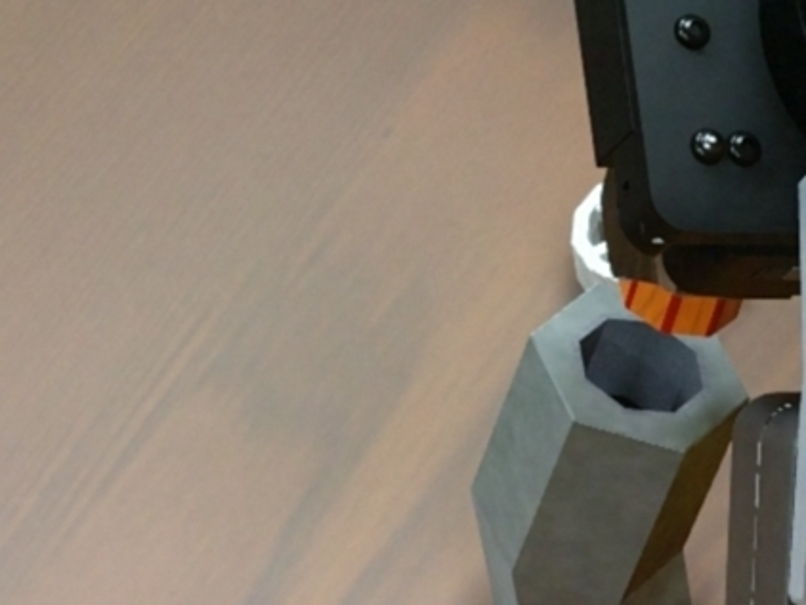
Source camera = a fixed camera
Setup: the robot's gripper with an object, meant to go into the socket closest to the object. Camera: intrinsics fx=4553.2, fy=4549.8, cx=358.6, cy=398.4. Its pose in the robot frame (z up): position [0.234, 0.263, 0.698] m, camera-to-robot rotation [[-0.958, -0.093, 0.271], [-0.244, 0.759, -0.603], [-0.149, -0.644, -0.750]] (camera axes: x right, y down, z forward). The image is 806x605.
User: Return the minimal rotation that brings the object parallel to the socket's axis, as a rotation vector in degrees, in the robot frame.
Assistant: [-5, -2, -2]
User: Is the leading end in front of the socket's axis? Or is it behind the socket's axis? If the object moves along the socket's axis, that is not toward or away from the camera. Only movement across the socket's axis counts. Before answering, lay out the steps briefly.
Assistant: Leading end at (676, 298), socket at (640, 365)
Gap along the axis ≈ 19.9 mm
Pushed straight in, it lands at (645, 373)
Its miss has a component of 5.6 px toward the viewer
Scale that way ≈ 3.76 px/mm
Offset = 5.6 / 3.76 = 1.5 mm
=> In front
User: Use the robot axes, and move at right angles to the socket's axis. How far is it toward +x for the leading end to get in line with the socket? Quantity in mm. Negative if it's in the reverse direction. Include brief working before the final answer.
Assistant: Move to the right ≈ -1.3 mm, along [-0.93, 0.10, -0.34]
Move away from the viewer ≈ 1.5 mm, along [-0.04, -0.99, -0.16]
x: -1.3 × -0.93 + 1.5 × -0.04 = 1.1 mm
=> +1.1
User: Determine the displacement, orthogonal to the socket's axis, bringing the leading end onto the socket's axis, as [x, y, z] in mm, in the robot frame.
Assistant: [1.1, -1.6, 0.2]
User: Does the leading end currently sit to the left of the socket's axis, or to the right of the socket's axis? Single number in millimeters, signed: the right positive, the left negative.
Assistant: +1.3
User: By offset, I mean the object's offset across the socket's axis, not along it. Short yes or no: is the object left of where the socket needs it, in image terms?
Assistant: No
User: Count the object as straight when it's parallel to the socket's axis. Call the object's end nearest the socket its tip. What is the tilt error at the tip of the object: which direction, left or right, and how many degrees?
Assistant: Right, 3°
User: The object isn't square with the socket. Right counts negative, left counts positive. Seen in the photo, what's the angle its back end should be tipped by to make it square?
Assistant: -3°
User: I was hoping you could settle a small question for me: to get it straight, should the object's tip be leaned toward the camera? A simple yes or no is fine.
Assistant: No
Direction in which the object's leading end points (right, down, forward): [-0.22, 0.75, 0.63]
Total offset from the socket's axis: 2.0 mm
